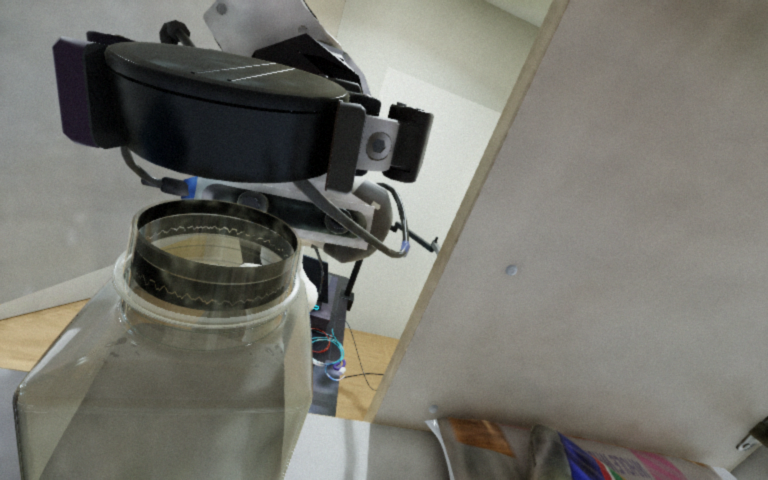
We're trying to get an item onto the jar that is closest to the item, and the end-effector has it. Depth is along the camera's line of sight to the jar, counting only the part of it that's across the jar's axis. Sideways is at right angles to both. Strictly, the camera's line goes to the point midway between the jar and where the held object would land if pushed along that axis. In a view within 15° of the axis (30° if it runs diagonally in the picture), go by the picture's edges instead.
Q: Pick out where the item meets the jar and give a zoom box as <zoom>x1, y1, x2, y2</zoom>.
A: <zoom>110, 30, 420, 340</zoom>
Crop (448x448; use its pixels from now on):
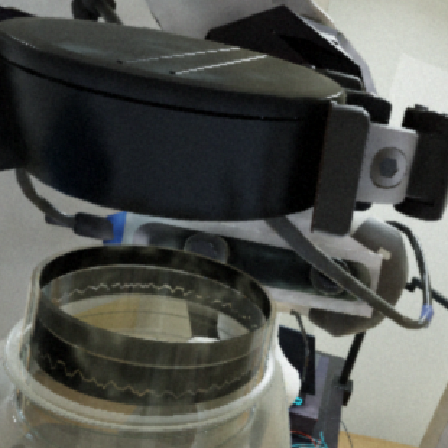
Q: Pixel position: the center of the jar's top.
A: (168, 287)
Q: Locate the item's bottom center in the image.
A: (193, 163)
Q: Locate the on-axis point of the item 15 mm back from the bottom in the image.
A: (193, 81)
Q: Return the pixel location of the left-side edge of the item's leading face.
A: (24, 142)
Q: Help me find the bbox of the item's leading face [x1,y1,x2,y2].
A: [18, 121, 331, 223]
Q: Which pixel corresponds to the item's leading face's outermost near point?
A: (187, 221)
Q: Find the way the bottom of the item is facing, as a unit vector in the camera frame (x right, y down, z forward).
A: [-0.22, 0.83, 0.51]
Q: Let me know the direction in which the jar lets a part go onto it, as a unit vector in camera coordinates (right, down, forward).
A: [-0.33, 0.88, 0.35]
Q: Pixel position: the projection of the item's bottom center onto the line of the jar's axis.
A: (190, 159)
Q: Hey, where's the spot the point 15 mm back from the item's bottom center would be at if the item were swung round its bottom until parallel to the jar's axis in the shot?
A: (207, 84)
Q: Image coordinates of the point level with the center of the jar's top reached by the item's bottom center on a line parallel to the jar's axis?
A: (170, 293)
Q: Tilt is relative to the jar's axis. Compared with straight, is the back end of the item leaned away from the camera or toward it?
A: Toward the camera
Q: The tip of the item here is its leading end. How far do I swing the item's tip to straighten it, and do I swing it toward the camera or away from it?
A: 7°, toward the camera
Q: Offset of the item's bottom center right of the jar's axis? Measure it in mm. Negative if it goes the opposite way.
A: 0.6
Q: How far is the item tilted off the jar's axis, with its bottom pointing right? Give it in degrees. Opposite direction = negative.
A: 9
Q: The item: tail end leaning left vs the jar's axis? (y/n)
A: Yes
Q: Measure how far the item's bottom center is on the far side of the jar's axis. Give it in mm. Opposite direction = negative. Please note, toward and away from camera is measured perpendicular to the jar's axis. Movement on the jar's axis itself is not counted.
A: -2.8
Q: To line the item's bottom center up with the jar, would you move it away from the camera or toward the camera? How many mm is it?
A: Away, 2.8 mm
